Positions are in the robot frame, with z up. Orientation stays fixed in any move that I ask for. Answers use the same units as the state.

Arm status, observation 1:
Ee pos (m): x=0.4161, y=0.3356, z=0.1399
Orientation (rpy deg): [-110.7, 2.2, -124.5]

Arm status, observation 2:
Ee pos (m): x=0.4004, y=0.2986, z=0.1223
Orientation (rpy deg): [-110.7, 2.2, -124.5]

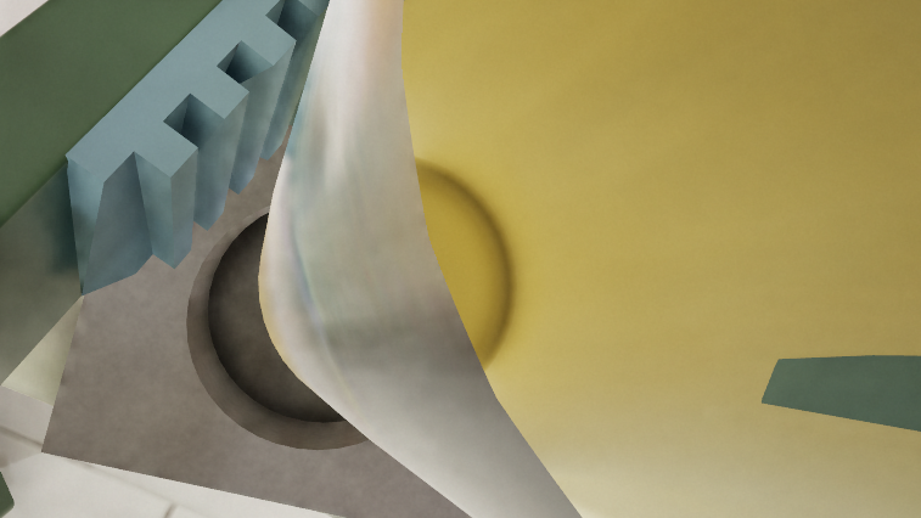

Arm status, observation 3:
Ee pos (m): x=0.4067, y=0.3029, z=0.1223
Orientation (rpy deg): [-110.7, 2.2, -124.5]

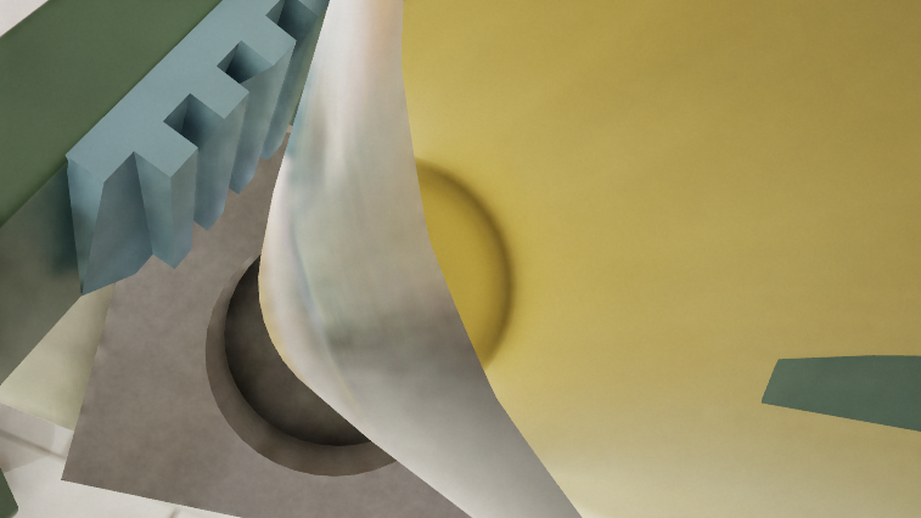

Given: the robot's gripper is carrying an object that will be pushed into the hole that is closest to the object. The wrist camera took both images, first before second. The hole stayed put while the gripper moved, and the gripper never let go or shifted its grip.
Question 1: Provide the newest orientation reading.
[-110.7, 2.2, -124.5]
